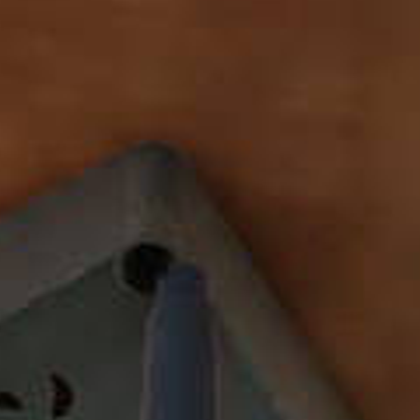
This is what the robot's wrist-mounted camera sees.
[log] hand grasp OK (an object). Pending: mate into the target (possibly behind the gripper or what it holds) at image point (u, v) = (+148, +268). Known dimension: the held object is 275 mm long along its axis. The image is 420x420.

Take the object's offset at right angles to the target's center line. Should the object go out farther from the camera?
No
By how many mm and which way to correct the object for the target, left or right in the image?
8.1 mm left
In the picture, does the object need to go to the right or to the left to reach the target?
It needs to go to the left.
